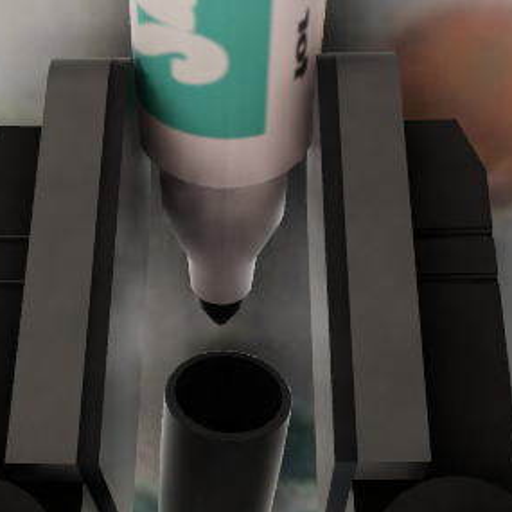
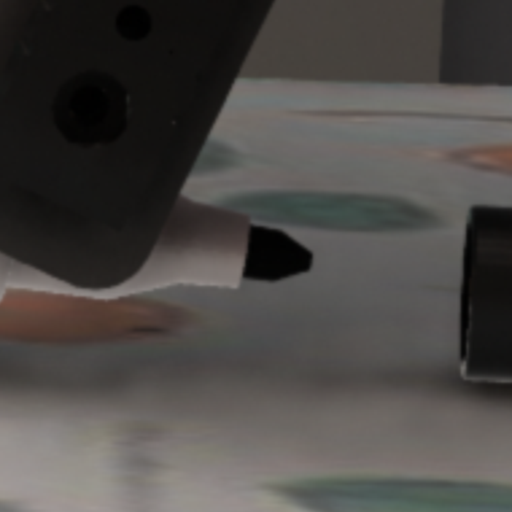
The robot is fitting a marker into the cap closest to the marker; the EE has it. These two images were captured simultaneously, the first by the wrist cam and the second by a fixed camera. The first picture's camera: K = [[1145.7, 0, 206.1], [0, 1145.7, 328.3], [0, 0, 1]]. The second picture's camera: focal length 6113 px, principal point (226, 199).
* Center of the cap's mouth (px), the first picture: (228, 393)
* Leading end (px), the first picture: (220, 319)
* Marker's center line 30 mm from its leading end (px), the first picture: (225, 98)
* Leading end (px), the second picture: (310, 261)
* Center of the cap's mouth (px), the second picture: (466, 292)
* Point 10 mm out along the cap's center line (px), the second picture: (351, 287)
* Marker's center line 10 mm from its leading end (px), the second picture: (197, 243)
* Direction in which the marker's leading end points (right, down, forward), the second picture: [0.98, 0.16, 0.11]
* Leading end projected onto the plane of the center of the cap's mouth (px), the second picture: (469, 268)
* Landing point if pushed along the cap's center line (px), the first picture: (210, 407)
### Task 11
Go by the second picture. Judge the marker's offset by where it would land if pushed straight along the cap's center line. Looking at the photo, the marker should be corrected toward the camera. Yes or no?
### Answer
No
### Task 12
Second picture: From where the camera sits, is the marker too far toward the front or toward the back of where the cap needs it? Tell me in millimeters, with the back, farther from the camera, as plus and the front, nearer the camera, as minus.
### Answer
-2 mm
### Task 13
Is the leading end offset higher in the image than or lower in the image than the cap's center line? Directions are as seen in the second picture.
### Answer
Higher
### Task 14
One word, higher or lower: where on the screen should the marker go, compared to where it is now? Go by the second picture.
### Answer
lower
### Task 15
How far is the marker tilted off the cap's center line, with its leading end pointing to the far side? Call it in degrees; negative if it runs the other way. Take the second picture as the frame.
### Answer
5
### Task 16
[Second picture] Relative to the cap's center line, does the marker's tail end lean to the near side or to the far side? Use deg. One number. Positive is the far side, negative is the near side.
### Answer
-5
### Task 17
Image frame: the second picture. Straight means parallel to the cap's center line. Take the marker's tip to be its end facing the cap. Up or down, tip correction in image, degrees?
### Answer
Up 7°
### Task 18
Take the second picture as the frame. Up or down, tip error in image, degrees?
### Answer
Down 7°
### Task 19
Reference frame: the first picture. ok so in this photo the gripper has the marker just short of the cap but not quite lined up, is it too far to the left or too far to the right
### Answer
too far to the left
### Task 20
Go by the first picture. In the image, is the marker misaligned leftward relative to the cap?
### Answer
Yes
